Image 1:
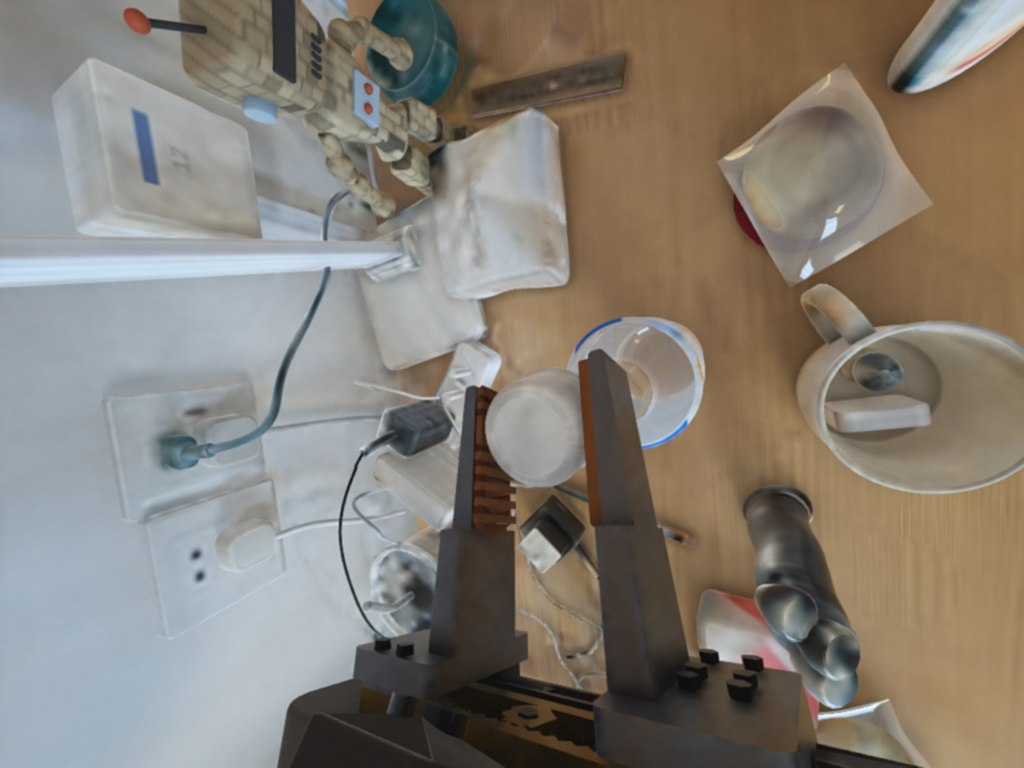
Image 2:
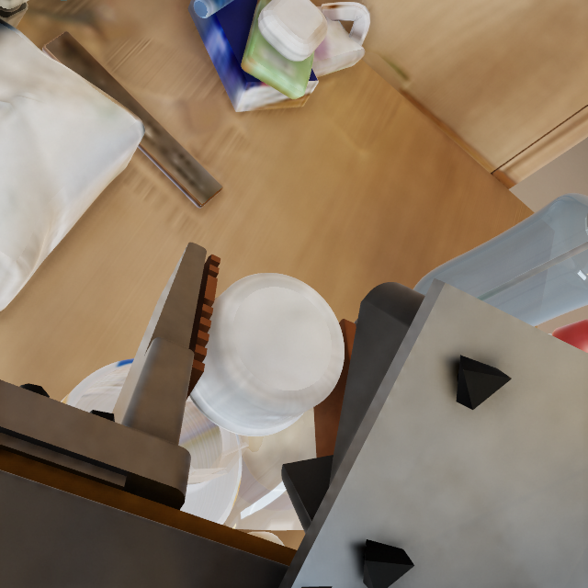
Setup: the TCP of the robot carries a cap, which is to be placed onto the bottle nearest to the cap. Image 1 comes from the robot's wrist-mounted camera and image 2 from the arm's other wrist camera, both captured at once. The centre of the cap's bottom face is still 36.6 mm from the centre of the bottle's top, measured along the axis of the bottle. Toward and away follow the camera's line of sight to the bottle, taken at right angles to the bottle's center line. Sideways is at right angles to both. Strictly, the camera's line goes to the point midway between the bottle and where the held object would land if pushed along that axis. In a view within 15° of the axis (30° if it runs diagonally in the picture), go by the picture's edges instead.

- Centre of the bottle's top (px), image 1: [612, 398]
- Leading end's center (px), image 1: [555, 419]
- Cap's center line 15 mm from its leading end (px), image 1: [532, 434]
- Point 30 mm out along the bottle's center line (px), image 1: [592, 415]
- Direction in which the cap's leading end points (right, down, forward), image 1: [0.49, -0.18, 0.85]
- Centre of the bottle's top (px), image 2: [206, 427]
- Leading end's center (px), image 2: [248, 363]
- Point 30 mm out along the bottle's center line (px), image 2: [266, 396]
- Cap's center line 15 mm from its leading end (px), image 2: [279, 340]
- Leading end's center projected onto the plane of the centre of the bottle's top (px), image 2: [178, 407]
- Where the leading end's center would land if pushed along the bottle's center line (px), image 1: [588, 398]
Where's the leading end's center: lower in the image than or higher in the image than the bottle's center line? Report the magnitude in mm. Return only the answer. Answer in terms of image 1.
Lower, 0.7 mm
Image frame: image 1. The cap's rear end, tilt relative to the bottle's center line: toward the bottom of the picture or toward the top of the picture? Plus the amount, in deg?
Down, 4°
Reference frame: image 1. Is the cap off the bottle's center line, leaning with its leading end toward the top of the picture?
Yes
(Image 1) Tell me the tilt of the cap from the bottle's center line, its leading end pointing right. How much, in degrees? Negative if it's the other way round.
4
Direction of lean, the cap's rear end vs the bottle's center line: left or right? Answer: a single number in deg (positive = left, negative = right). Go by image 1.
4
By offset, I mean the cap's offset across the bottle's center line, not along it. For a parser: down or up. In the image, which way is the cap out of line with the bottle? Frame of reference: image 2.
up
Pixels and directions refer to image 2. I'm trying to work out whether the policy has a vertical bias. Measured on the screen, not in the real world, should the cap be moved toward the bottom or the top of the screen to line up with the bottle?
Bottom
